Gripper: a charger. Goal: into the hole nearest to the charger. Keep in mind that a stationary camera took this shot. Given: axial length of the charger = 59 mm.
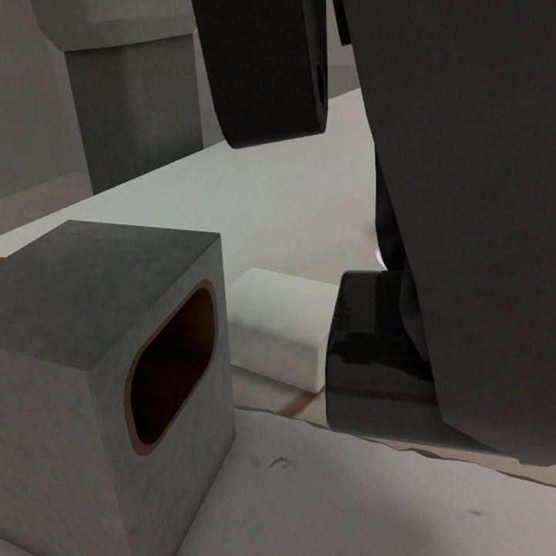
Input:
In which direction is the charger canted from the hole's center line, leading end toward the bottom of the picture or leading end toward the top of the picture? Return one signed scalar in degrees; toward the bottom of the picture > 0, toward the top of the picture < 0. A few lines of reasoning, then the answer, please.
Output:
Leading end at x=336, y=343
10 mm back along its center line: x=392, y=348
If it were straight, that would be at x=391, y=353
The difference has a component of 5.7 px toward the top of the picture
At about 5.38 px/mm, that's 5.7 / 5.38 = 1.1 mm
Its rear end leans asin(1.1 / 10) = 6° that way, so its leading end points toward the bottom of the picture
=> 6

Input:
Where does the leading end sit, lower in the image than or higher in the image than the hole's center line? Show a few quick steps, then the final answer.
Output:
Leading end at x=336, y=343, hole at x=179, y=360
Gap along the axis ≈ 32.4 mm
Pushed straight in, it lands at x=187, y=317
Its miss has a component of 44.1 px toward the top of the picture
Scale that way ≈ 4.49 px/mm
Offset = 44.1 / 4.49 = 9.8 mm
=> higher

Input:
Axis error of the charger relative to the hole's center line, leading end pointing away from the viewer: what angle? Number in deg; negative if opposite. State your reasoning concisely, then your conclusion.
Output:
If it were straight, the charger would be seen about 82° from end-on
It's seen about 84° from end-on
Its rear end leans 84 - 82 = 2° away from the viewer, so its leading end points toward the viewer
=> -2
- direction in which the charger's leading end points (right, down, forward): [-0.91, -0.03, 0.41]
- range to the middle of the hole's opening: 11.1 cm
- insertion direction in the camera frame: [-0.88, -0.13, 0.45]
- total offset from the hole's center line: 9.8 mm
